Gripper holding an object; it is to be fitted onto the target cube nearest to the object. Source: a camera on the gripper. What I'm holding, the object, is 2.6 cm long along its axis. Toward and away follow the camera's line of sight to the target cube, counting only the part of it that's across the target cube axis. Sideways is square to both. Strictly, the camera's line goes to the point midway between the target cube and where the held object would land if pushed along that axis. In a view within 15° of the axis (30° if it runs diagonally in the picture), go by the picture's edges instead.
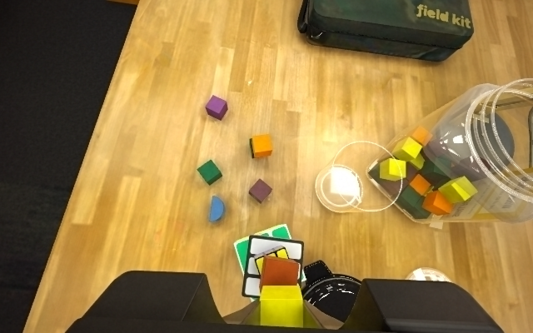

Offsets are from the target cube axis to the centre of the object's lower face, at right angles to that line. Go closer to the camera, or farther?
Closer.
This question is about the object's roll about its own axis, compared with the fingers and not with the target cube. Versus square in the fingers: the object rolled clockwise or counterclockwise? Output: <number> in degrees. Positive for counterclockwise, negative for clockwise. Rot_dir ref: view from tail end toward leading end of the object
+2
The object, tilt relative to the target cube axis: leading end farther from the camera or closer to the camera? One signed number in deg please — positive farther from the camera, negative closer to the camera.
0
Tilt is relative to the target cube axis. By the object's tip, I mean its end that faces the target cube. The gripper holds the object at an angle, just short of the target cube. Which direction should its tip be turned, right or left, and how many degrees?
Left, 9 degrees
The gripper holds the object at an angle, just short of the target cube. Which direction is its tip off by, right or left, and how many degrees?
Right, 9 degrees
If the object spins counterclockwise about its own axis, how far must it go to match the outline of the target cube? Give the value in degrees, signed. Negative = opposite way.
-10
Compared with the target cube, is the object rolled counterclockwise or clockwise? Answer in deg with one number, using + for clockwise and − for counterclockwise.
-10
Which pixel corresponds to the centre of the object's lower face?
(281, 305)
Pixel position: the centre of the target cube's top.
(280, 279)
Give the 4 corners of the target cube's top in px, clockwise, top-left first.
(265, 258), (299, 263), (295, 301), (260, 296)
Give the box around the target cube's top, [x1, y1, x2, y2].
[260, 258, 299, 301]
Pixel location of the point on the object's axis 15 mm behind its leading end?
(281, 315)
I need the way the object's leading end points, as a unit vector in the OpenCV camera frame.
[0.06, 0.19, 0.98]
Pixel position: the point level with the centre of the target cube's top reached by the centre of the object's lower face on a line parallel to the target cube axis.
(280, 302)
